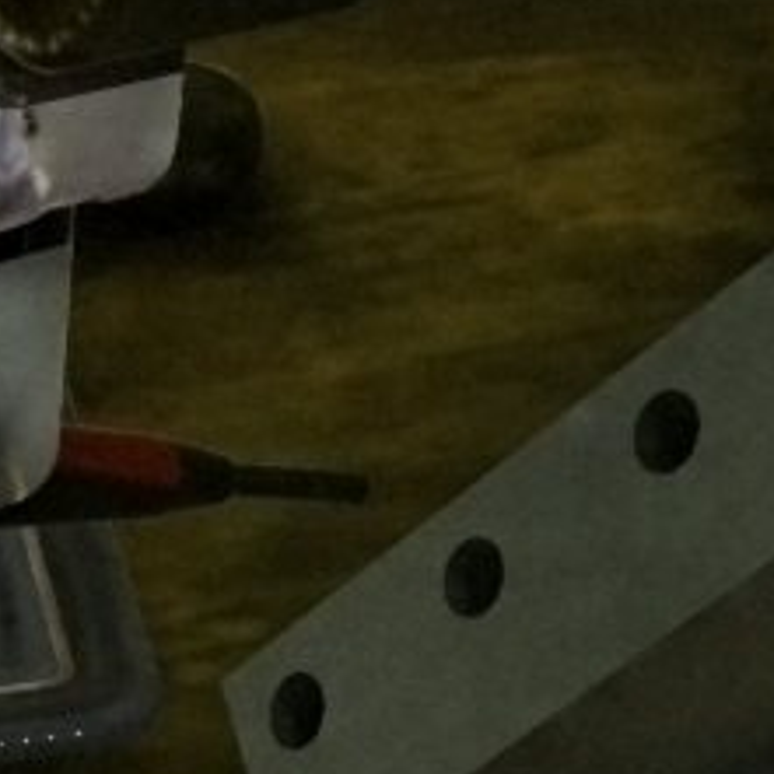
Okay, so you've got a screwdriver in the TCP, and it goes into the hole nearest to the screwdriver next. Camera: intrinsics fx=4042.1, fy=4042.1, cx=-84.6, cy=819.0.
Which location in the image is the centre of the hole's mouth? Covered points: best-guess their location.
x=473, y=577
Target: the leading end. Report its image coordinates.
x=356, y=488
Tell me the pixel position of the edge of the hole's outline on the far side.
x=444, y=570
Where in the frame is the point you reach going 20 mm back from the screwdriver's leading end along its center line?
x=187, y=474
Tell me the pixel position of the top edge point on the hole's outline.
x=483, y=537
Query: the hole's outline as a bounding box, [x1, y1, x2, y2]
[443, 537, 503, 617]
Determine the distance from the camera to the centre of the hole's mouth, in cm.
35.9 cm
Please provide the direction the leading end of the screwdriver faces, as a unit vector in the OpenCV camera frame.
[0.75, 0.00, 0.66]
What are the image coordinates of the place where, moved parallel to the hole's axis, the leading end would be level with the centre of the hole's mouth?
x=522, y=527
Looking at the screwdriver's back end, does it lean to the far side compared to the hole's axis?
No
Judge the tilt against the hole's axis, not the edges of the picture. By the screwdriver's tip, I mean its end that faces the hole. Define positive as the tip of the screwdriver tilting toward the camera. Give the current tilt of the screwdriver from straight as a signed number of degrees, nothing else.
-4.3
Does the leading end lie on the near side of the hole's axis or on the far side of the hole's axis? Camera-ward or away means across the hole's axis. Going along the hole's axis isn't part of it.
Near side
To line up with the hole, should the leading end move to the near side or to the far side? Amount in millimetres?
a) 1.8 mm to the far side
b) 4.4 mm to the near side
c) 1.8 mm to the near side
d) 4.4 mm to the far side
d
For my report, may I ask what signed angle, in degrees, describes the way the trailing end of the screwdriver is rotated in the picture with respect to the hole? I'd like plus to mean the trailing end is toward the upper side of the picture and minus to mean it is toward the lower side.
-5.7°
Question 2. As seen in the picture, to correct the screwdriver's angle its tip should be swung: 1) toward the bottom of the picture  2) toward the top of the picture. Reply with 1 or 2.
1
